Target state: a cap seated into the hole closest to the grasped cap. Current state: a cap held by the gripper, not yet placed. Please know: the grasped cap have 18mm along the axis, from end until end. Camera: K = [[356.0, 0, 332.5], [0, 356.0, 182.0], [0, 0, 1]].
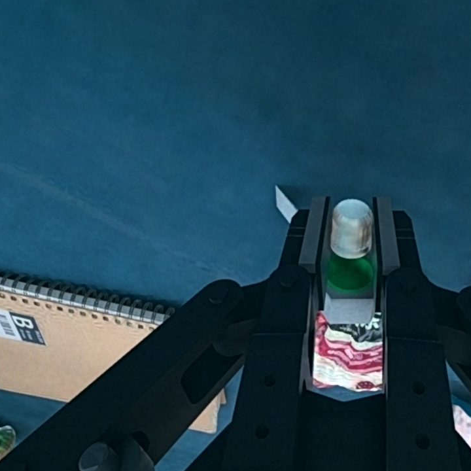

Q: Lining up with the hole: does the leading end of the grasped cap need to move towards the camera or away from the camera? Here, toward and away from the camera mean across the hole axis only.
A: Away
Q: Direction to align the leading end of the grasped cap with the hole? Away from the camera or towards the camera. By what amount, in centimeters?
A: Away, 0.2 cm
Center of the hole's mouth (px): (349, 271)
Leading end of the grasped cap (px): (350, 244)
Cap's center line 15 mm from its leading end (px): (352, 214)
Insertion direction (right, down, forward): [-0.04, 0.84, 0.55]
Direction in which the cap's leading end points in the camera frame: [-0.02, 0.83, 0.56]
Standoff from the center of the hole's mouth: 1.8 cm
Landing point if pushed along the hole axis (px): (348, 275)
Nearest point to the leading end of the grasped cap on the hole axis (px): (352, 240)
